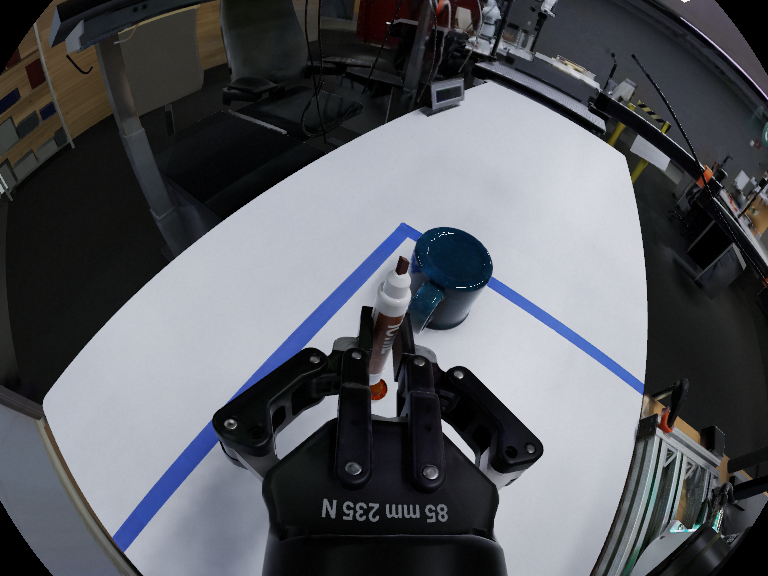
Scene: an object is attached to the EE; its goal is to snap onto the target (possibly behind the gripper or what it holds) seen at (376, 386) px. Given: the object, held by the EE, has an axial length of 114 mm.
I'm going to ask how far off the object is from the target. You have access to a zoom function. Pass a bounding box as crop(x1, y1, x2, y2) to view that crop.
crop(320, 320, 420, 420)
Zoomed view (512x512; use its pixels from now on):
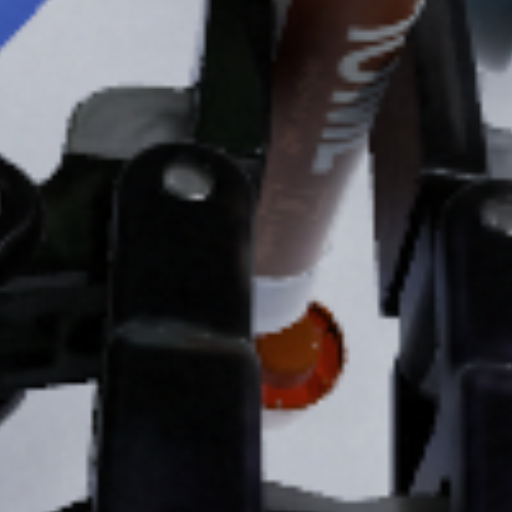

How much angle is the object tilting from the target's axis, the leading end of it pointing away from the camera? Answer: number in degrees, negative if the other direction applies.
-10

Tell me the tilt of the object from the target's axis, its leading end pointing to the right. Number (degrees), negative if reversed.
0

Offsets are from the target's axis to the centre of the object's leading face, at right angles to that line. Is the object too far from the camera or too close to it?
Too far from the camera, by 5.7 mm.

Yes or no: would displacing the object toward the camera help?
Yes
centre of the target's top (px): (287, 340)
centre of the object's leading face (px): (252, 279)
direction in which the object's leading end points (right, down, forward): [-0.18, 0.68, 0.71]

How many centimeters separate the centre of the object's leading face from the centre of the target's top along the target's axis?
Unclear from this far: about 0.00 to 0.90 cm. A closer look would help.
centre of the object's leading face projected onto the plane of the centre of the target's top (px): (249, 288)
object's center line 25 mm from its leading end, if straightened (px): (268, 221)
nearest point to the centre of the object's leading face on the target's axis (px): (290, 332)
